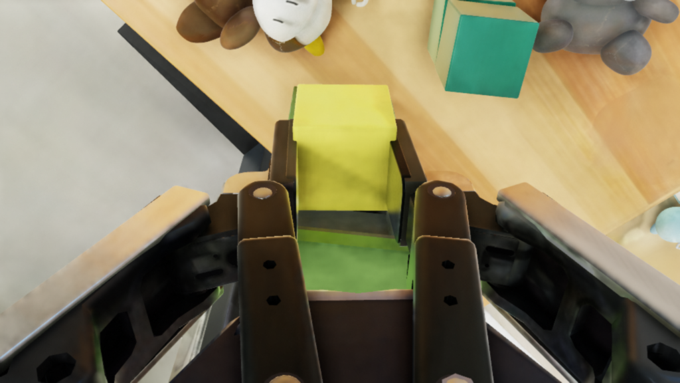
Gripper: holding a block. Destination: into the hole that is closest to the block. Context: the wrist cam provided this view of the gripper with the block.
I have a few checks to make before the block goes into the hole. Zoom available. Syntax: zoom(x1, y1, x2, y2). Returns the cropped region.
zoom(210, 70, 460, 320)
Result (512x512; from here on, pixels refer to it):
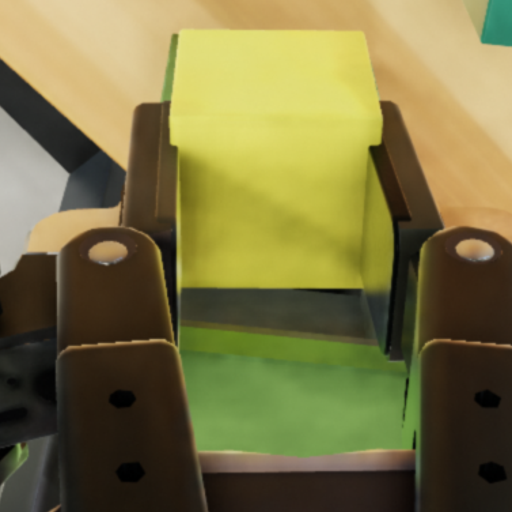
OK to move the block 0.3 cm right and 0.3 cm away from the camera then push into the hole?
Not yet. Tilt the block's rear end 6.2° right and 4.1° away from the camera, pivoting on its leading end. Then make that move, and guide it straight in.
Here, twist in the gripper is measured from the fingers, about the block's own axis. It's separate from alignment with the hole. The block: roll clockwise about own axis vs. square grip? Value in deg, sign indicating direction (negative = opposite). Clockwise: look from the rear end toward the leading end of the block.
0.1
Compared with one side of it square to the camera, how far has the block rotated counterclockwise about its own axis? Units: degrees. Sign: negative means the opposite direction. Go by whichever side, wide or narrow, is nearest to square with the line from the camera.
1.9
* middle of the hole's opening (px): [283, 270]
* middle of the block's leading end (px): [270, 235]
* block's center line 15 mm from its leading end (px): [272, 154]
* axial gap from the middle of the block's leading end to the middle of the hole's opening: 0.8 cm
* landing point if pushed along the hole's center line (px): [263, 276]
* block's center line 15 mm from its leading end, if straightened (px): [283, 152]
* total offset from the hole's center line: 0.4 cm
